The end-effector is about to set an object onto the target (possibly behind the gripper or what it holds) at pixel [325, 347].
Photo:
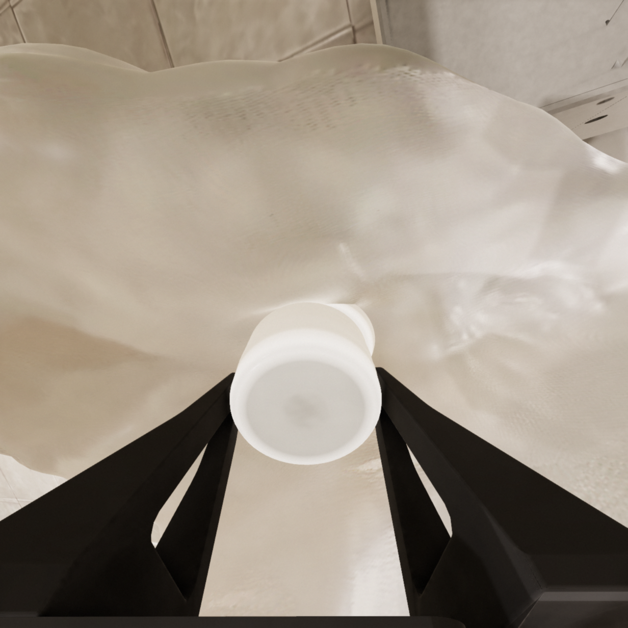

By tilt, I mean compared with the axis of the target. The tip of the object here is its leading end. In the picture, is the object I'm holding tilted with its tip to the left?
Yes
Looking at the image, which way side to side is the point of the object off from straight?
Left
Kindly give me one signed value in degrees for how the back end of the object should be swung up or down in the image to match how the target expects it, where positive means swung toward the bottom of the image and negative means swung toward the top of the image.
-6°
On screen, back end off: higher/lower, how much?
Lower, 6°
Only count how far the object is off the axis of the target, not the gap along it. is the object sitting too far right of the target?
yes
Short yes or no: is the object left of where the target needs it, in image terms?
No
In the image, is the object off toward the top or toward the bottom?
Top
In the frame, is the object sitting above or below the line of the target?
Above
